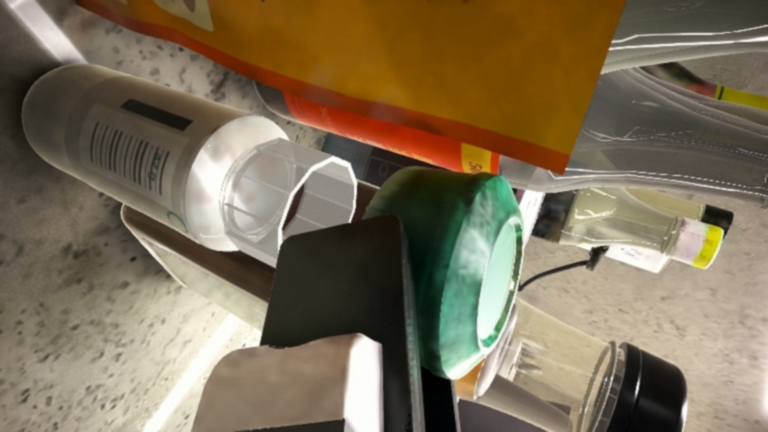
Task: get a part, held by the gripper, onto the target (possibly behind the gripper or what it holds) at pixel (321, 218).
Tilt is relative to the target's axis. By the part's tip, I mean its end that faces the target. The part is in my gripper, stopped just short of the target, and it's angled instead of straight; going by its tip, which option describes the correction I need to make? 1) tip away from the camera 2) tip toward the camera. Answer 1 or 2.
2
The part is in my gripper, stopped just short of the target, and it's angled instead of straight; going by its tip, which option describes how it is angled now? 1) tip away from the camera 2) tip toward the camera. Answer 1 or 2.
1
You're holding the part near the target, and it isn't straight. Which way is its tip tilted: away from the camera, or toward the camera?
away
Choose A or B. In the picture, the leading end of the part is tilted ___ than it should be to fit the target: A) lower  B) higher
A
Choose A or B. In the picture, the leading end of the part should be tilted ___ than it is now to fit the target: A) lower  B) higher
B
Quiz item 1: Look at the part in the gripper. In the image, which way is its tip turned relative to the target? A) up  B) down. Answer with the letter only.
B
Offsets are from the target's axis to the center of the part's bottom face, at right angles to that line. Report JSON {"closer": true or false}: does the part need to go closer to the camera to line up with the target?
{"closer": false}
